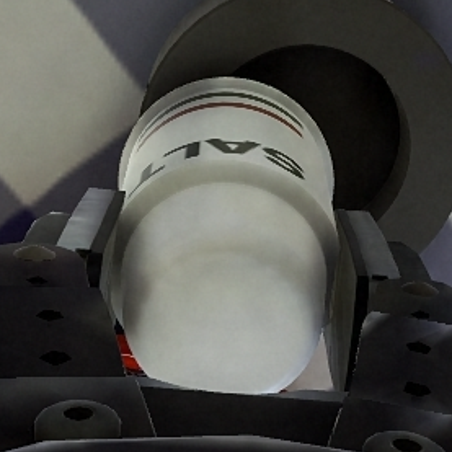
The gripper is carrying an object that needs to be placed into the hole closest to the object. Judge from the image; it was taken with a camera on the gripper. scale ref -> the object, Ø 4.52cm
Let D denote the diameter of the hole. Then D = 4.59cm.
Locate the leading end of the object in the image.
x=226, y=181

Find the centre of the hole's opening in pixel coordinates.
x=303, y=151

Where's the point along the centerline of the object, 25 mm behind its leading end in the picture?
x=225, y=220

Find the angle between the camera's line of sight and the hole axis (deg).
17

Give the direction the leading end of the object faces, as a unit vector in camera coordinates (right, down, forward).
[0.00, -0.32, 0.95]

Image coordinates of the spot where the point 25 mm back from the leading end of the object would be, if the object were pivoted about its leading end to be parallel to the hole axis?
x=228, y=220

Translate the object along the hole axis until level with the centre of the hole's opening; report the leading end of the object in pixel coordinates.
x=225, y=176

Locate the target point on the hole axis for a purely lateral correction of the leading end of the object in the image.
x=305, y=155

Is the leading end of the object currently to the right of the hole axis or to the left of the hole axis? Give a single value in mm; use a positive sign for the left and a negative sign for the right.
+17.4

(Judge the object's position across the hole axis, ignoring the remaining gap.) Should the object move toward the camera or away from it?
toward

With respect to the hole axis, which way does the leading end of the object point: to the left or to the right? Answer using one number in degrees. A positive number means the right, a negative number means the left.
+1

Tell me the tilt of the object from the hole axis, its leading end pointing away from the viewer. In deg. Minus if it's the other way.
0
